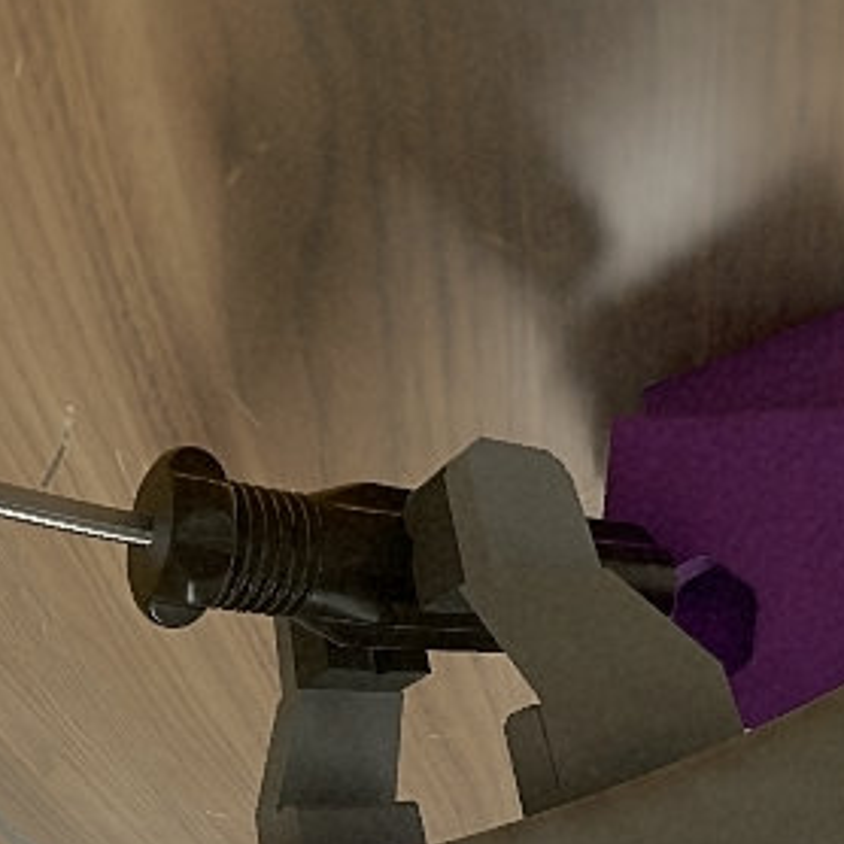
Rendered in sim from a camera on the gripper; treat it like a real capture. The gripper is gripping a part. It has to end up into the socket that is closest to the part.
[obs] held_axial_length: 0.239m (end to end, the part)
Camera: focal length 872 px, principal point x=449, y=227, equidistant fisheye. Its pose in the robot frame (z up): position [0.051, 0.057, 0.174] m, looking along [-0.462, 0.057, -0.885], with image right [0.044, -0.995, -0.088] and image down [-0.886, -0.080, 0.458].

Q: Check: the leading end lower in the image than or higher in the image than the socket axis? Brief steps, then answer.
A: Leading end at x=640, y=587, socket at x=696, y=623
Gap along the axis ≈ 2.7 mm
Pushed straight in, it lands at x=647, y=588
Its miss has a component of 35.6 px toward the top of the picture
Scale that way ≈ 5.56 px/mm
Offset = 35.6 / 5.56 = 6.4 mm
Final answer: Higher
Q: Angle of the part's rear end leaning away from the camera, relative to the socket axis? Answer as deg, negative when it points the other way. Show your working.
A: Leading end at x=640, y=587
50 mm back along its center line: x=406, y=569
If it were straight, that would be at x=458, y=574
The difference has a component of 57.4 px further from the camera
At about 5.53 px/mm, that's 57.4 / 5.53 = 10.4 mm
Its rear end leans asin(10.4 / 50) = 12° that way, so its leading end points nearer to the camera
Final answer: 12
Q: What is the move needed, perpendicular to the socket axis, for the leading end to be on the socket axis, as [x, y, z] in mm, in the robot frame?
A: [1.1, -7.8, 8.8]
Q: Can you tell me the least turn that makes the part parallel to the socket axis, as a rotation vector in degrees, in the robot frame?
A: [8, 0, -9]
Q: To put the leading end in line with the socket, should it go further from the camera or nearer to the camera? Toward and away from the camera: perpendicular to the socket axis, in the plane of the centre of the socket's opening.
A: Nearer
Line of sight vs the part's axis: 40°
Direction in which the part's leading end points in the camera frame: [0.79, 0.31, 0.53]
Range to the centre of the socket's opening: 15.7 cm
